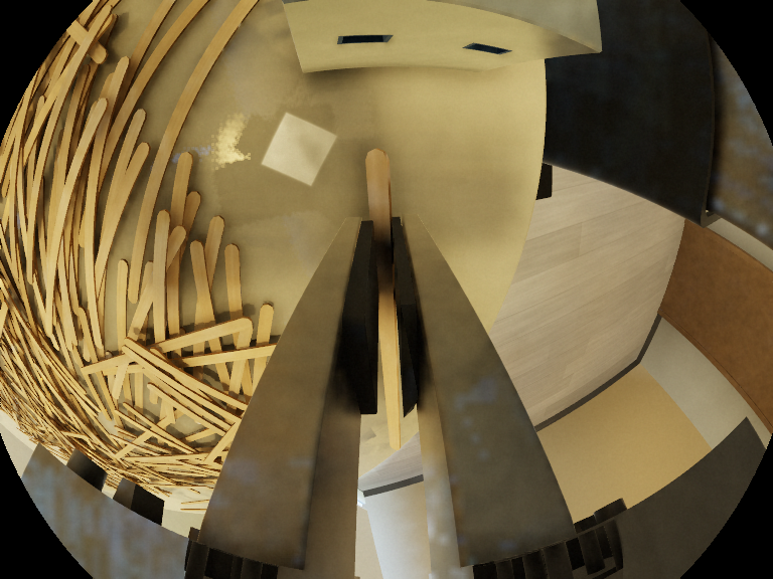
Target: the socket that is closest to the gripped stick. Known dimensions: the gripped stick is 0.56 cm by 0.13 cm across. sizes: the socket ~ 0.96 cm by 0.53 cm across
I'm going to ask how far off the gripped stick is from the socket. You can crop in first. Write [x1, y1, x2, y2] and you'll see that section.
[220, 0, 500, 280]
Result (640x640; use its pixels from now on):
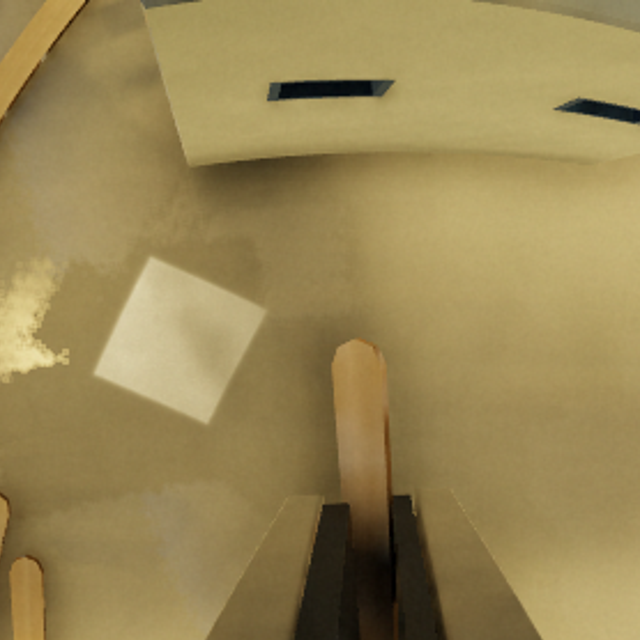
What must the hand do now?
Turn the gripped stick 38.4° clockwise, as seen from its rear end. Then push it straight in.
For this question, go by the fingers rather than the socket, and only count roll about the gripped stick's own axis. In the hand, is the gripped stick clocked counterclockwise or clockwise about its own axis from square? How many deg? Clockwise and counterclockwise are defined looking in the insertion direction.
26.7° counterclockwise
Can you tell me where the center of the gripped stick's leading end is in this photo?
(357, 338)
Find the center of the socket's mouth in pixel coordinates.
(329, 89)
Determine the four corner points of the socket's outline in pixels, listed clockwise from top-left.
(281, 83), (384, 81), (372, 95), (277, 99)
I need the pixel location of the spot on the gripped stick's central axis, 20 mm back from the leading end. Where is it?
(368, 518)
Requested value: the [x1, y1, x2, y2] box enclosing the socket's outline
[277, 81, 384, 99]
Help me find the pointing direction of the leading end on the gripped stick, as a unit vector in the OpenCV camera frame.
[-0.05, -0.85, -0.53]
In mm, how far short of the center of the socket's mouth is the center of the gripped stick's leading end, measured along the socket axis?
27 mm
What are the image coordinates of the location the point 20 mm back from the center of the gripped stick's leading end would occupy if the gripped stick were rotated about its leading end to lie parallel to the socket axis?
(369, 518)
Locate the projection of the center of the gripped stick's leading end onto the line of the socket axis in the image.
(347, 339)
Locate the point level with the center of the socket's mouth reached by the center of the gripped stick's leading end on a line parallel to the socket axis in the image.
(339, 91)
